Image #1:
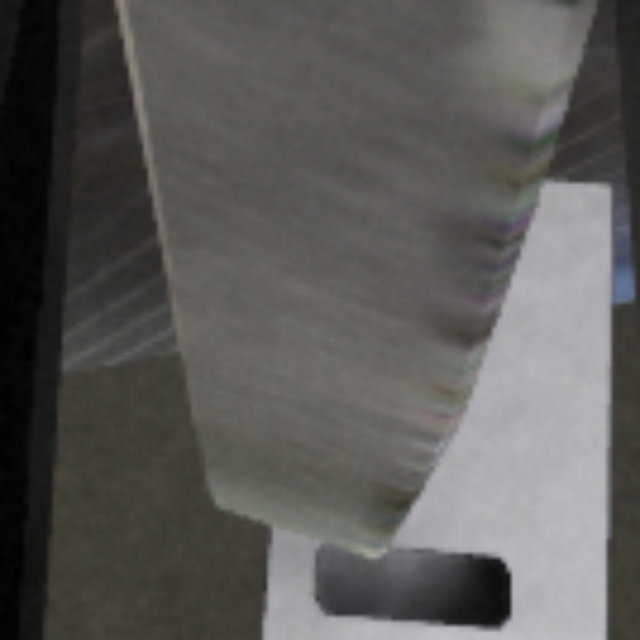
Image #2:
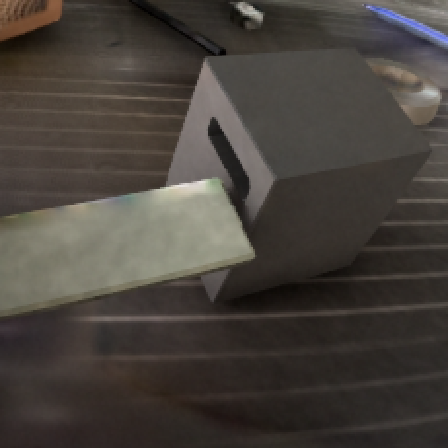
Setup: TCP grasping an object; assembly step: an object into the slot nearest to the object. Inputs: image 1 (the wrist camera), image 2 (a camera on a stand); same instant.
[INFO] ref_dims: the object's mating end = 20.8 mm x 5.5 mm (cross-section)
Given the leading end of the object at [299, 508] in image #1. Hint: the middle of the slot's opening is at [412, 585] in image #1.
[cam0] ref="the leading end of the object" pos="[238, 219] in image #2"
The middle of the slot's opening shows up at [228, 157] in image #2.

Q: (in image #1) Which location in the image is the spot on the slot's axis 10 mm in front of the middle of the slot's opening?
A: [414, 585]
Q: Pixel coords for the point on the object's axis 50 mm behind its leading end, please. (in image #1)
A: [301, 453]
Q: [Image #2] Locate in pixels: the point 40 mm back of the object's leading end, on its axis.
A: [64, 260]
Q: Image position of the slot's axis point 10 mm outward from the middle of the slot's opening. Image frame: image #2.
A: [188, 163]
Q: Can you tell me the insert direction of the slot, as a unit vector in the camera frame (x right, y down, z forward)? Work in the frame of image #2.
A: [0.86, -0.14, 0.49]
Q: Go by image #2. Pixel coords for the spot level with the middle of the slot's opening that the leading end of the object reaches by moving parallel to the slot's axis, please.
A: [244, 218]
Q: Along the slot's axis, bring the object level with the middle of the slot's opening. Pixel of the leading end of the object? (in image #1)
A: [299, 508]
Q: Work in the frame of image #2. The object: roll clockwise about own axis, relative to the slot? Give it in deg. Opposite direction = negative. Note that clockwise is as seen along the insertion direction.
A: +11.5
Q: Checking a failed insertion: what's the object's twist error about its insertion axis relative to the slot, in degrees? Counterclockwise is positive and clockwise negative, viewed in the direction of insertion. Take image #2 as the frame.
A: -11.5°
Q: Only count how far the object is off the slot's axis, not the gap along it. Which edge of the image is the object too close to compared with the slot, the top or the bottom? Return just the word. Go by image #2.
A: bottom
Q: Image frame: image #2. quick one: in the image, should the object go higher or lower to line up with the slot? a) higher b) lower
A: a
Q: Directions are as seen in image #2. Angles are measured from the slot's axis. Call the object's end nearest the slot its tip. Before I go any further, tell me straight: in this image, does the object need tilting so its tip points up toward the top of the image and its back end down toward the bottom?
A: No
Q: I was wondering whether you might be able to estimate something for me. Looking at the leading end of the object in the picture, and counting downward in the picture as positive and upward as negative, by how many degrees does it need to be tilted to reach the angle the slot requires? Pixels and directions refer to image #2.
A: +1.7°
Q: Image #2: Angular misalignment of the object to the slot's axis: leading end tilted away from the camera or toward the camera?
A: Toward
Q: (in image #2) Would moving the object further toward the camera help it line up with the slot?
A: No
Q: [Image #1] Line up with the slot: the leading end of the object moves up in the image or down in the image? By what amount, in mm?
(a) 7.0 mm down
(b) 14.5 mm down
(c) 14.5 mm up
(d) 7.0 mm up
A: a
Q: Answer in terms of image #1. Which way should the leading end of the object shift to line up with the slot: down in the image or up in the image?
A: Down
